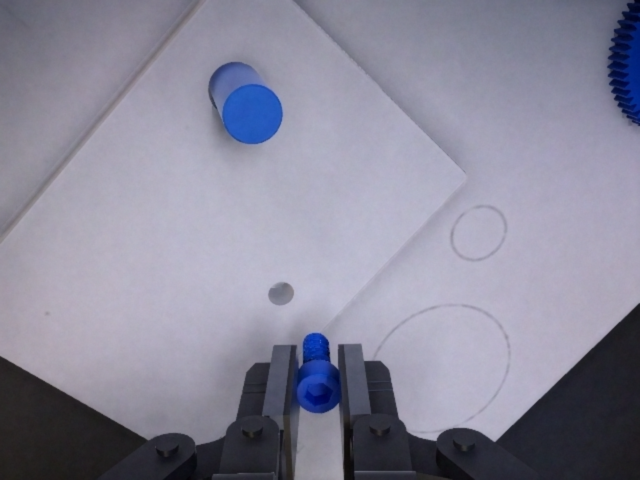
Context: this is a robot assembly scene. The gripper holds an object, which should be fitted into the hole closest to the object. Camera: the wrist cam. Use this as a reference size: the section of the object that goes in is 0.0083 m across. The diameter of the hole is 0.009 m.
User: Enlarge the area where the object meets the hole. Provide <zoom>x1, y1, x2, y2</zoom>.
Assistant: <zoom>230, 220, 420, 410</zoom>
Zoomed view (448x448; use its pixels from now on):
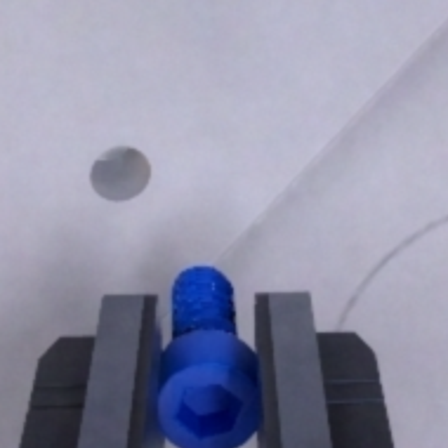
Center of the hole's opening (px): [121, 174]
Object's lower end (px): [202, 292]
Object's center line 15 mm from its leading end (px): [206, 351]
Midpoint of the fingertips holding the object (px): [209, 391]
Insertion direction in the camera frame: [-0.22, -0.38, 0.90]
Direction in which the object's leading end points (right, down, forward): [-0.04, -0.35, 0.94]
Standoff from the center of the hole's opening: 31.9 mm
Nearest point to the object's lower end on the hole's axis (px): [161, 282]
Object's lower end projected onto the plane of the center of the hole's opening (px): [157, 184]
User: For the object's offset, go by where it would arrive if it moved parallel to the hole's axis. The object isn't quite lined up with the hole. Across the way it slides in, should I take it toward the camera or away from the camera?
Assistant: toward
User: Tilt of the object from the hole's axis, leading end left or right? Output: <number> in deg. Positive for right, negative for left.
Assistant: 9
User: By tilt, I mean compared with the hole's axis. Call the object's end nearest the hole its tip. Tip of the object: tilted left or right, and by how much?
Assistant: Right by 9°
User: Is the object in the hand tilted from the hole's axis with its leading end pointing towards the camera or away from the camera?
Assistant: Away
